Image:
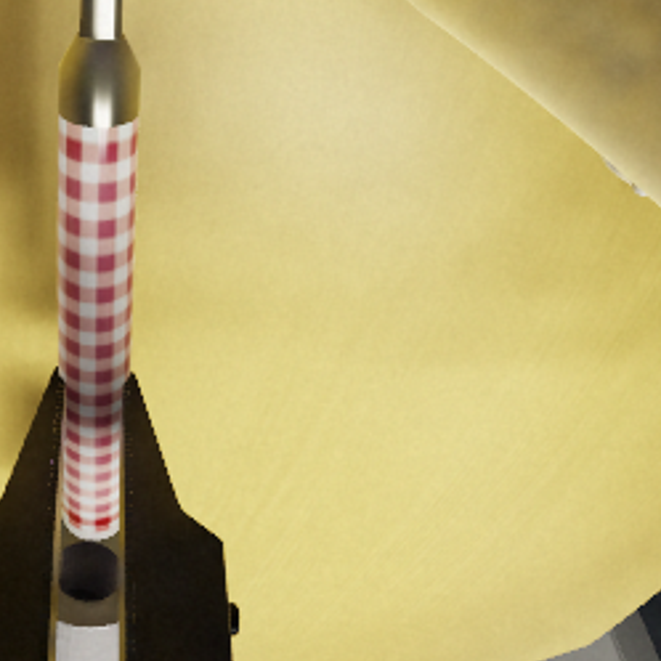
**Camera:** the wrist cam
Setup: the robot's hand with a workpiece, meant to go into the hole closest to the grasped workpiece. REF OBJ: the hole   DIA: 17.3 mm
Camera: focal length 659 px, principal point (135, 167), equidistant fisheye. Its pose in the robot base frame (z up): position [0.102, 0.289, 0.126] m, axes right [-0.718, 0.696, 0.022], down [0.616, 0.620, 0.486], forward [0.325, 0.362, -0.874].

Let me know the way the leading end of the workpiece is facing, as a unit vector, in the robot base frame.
[0.73, 0.68, 0.00]
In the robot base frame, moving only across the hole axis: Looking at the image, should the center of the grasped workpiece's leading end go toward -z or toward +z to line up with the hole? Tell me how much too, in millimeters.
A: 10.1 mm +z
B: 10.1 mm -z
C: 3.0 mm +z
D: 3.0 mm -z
C
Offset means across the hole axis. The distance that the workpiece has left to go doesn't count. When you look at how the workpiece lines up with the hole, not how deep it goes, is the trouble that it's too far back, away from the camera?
Yes
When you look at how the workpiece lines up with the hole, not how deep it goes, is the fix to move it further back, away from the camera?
No
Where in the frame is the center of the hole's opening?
(87, 571)
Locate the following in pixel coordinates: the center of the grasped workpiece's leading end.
(93, 517)
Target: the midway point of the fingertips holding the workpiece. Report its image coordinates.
(94, 365)
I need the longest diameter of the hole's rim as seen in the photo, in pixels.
71
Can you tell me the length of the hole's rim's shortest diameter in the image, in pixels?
59
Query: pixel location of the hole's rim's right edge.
(122, 576)
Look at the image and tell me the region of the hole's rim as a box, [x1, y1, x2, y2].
[52, 541, 122, 601]
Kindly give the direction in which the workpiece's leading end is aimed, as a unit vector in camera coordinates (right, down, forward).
[-0.05, 0.87, 0.49]
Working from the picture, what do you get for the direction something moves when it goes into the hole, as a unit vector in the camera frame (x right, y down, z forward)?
[-0.12, 0.87, 0.48]
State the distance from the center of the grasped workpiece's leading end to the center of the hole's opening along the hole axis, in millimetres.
22.8
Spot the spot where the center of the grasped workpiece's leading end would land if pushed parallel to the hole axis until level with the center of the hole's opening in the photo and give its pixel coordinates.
(86, 560)
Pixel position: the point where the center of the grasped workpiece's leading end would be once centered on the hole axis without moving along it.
(94, 528)
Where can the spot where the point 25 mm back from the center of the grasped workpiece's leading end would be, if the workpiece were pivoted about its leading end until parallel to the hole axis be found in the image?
(103, 454)
